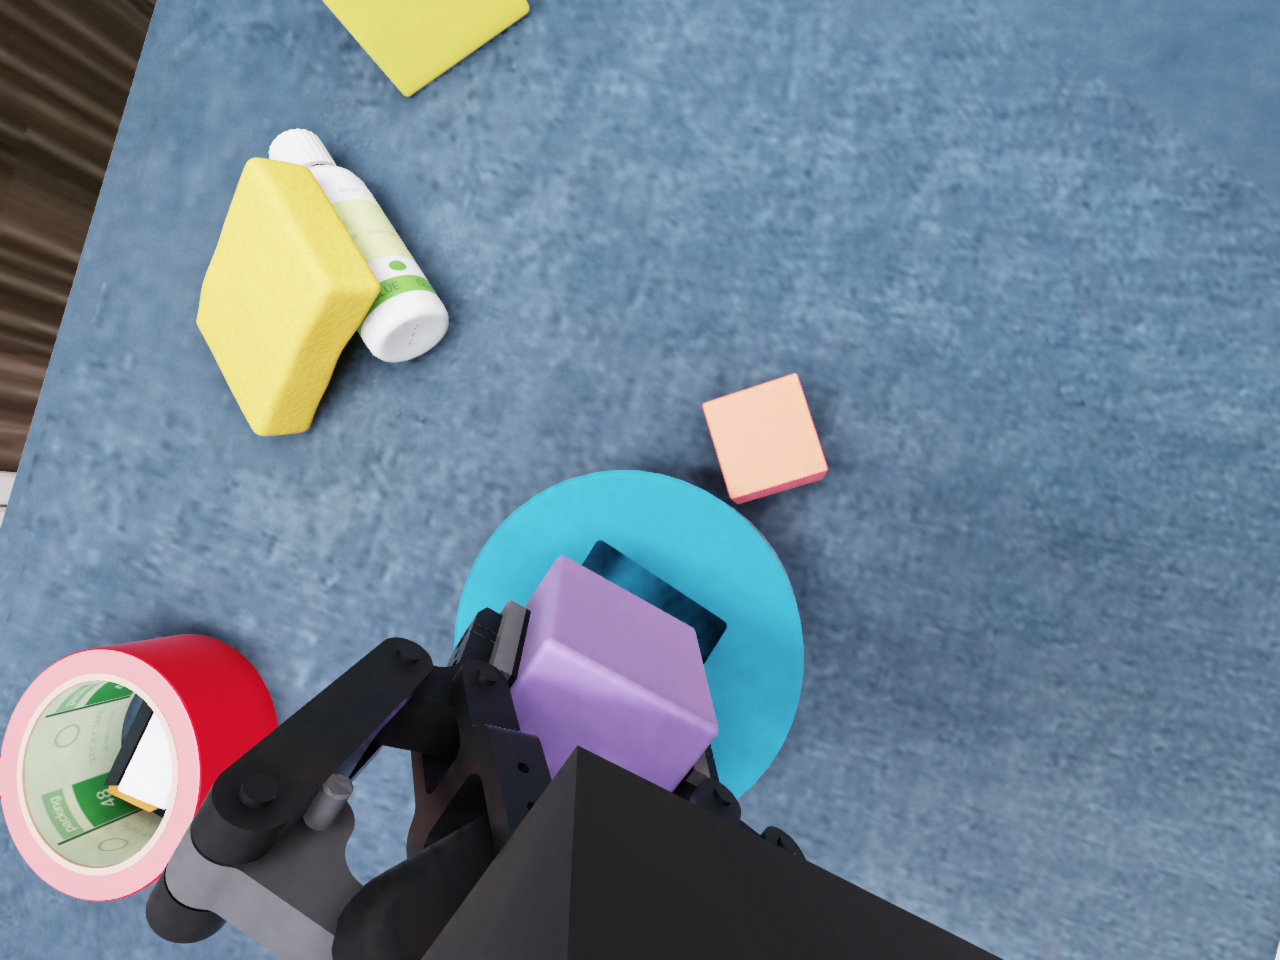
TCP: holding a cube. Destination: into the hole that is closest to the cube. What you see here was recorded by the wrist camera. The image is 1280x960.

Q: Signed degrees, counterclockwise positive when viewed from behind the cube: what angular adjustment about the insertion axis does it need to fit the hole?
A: +2
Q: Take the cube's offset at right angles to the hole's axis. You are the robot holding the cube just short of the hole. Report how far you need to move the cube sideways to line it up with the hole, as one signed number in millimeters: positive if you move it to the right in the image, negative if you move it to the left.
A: +5 mm
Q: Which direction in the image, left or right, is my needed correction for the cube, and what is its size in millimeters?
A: Right, 5 mm
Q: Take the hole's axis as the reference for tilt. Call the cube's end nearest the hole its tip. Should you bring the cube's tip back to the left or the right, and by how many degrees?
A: The right, 13°
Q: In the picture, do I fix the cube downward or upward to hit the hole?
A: Fix it downward in the picture.
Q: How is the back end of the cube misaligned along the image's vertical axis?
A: Tilted down
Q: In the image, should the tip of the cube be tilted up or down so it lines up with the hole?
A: down
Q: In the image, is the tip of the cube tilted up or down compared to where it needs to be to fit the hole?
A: up
